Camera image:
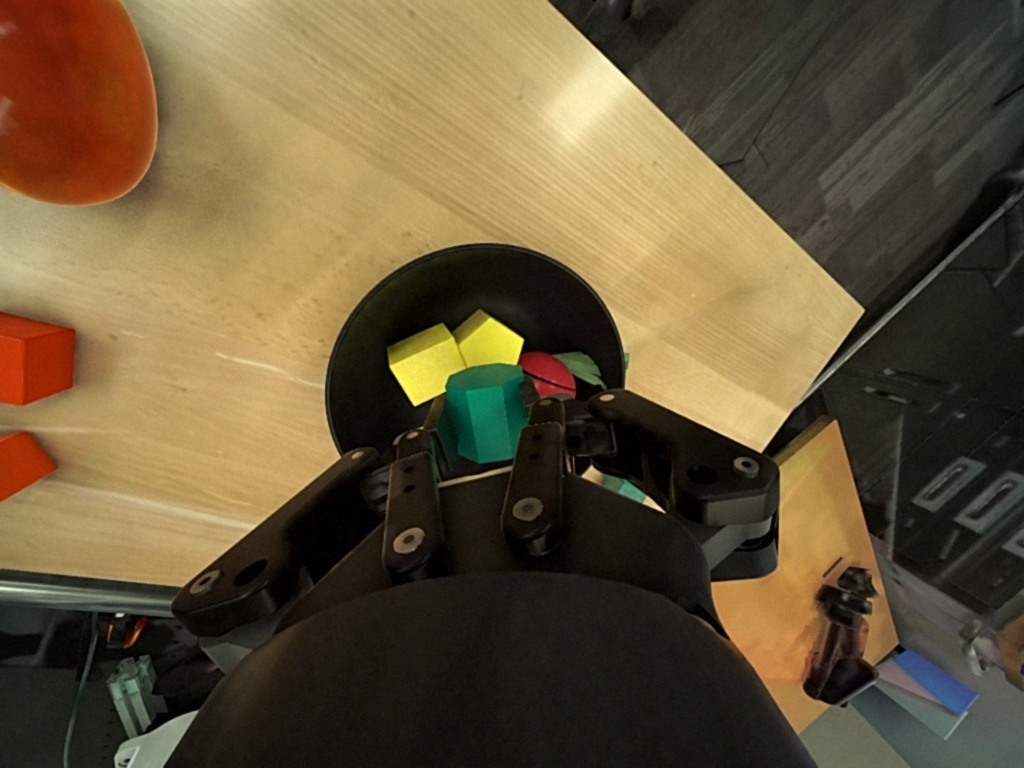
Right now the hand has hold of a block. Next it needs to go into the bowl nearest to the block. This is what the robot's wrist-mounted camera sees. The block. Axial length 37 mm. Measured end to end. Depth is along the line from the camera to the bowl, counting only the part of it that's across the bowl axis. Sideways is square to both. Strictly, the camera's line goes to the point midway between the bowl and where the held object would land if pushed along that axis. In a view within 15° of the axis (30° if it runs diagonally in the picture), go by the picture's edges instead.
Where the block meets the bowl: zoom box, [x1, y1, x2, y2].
[200, 100, 720, 620]
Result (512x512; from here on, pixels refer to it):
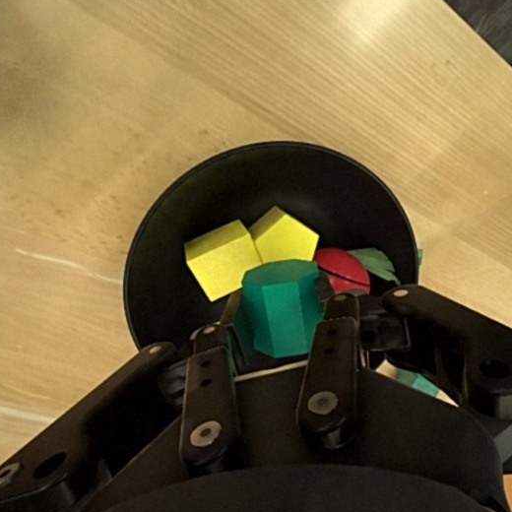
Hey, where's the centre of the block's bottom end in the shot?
(285, 291)
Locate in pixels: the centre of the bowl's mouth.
(287, 299)
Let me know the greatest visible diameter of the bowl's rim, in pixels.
289 px
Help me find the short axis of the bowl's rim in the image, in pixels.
261 px
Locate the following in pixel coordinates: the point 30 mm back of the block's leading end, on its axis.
(285, 314)
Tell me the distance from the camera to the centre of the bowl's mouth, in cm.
19.1 cm
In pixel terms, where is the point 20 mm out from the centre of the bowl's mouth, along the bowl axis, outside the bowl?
(294, 314)
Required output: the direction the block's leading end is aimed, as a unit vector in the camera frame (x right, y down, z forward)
[-0.06, -0.33, 0.94]
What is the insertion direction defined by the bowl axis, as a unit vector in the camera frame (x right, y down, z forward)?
[-0.26, -0.34, 0.90]
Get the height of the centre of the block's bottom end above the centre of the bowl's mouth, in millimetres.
4 mm
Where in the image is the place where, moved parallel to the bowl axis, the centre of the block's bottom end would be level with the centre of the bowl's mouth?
(284, 288)
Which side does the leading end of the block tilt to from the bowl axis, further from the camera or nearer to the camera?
Further
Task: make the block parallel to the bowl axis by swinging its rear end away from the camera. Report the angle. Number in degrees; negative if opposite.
+6
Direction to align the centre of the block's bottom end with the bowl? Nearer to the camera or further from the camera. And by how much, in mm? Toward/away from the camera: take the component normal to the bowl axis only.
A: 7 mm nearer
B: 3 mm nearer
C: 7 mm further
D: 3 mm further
C
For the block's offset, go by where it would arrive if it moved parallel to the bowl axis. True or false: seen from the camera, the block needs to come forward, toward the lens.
False
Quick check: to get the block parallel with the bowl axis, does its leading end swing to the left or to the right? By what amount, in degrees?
Left, 10°
